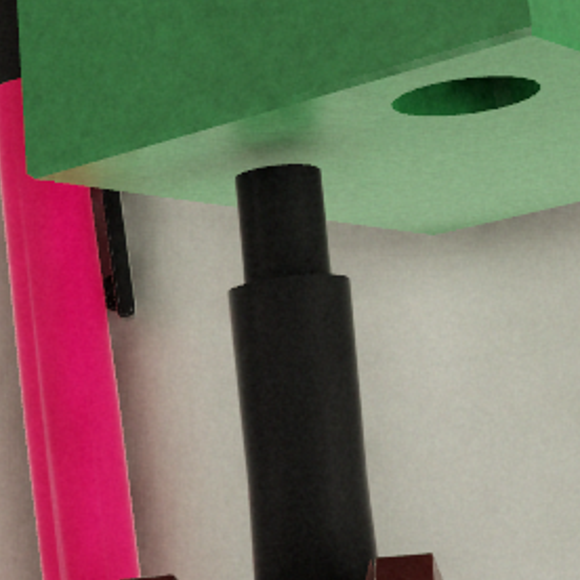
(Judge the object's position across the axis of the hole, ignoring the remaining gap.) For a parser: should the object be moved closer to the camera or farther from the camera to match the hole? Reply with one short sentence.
It should be moved closer to the camera.
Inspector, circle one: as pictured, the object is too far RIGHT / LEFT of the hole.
Left
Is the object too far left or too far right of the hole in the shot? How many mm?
Left, 15.2 mm
